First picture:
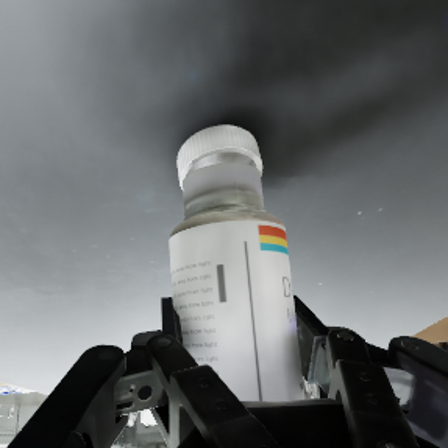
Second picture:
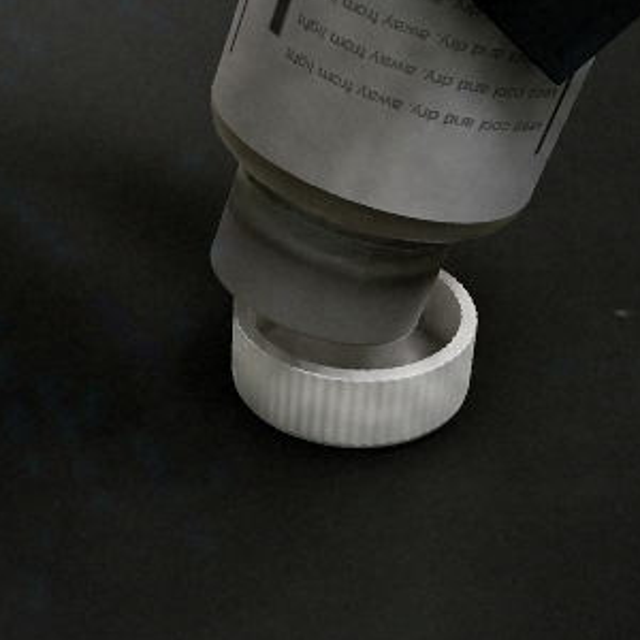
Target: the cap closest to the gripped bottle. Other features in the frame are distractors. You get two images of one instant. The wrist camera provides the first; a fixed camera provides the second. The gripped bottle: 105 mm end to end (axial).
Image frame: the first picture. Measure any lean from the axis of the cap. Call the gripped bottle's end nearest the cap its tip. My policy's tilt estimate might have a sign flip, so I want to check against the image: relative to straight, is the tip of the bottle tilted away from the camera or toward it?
The tip is tilted toward the camera.
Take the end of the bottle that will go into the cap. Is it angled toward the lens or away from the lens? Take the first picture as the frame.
Toward the lens
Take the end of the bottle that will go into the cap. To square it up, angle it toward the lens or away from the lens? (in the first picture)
Away from the lens
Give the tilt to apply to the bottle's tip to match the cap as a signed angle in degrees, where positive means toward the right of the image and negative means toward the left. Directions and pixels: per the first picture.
-4.9°
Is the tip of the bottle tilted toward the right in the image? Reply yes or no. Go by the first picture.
yes
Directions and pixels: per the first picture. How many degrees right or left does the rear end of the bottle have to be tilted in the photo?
4.9° right.
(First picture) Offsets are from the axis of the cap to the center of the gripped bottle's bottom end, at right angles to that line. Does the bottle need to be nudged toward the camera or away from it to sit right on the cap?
Away from it
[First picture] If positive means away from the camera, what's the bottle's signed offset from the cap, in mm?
-8.1 mm
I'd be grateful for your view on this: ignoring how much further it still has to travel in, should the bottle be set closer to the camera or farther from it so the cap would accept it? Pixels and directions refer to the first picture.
farther
